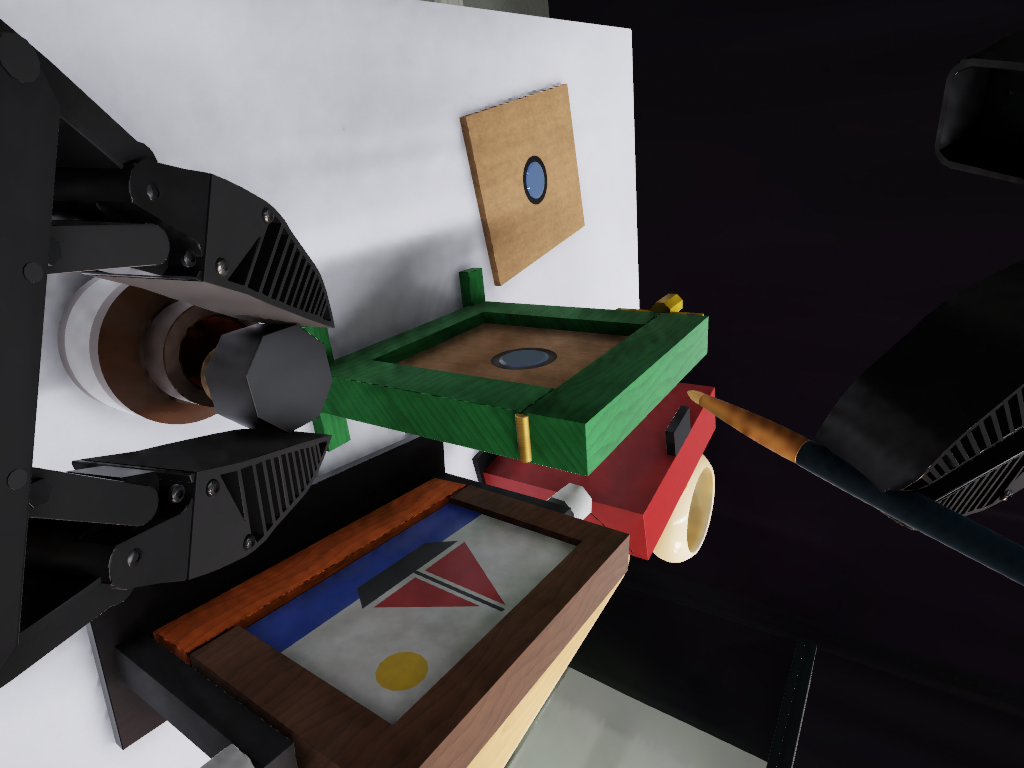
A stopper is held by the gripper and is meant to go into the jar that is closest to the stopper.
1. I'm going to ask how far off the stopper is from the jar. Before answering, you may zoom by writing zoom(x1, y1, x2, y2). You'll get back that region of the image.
zoom(150, 300, 320, 470)
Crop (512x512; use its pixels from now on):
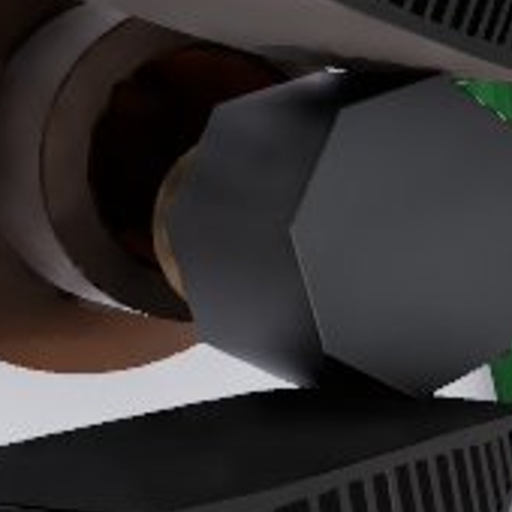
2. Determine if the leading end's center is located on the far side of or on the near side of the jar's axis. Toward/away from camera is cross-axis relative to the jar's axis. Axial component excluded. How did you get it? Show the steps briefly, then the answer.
Leading end at (236, 225), jar at (209, 162)
Gap along the axis ≈ 2.8 mm
Pushed straight in, it lands at (221, 222)
Its miss has a component of 25.4 px to the far side
Scale that way ≈ 9.05 px/mm
Offset = 25.4 / 9.05 = 2.8 mm
So: Far side
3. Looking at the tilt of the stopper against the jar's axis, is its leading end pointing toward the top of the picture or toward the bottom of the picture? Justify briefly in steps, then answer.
Leading end at (236, 225)
20 mm back along its center line: (367, 232)
If it were straight, that would be at (350, 250)
The difference has a component of 20.4 px toward the top of the picture
At about 10.05 px/mm, that's 20.4 / 10.05 = 2.0 mm
Its rear end leans asin(2.0 / 20) = 6° that way, so its leading end points toward the bottom of the picture
So: Down
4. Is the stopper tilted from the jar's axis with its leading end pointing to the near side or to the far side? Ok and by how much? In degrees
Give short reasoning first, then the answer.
If it were straight, the stopper would be seen about 32° from end-on
It's seen about 36° from end-on
Its rear end leans 36 - 32 = 4° to the far side, so its leading end points to the near side
So: Near side, 4 degrees
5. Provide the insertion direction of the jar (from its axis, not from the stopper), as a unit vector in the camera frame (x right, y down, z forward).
[-0.83, -0.13, 0.54]
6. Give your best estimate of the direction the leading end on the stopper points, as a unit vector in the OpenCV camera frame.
[-0.88, -0.04, 0.46]
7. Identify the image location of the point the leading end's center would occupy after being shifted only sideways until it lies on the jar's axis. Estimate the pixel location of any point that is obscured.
(224, 165)
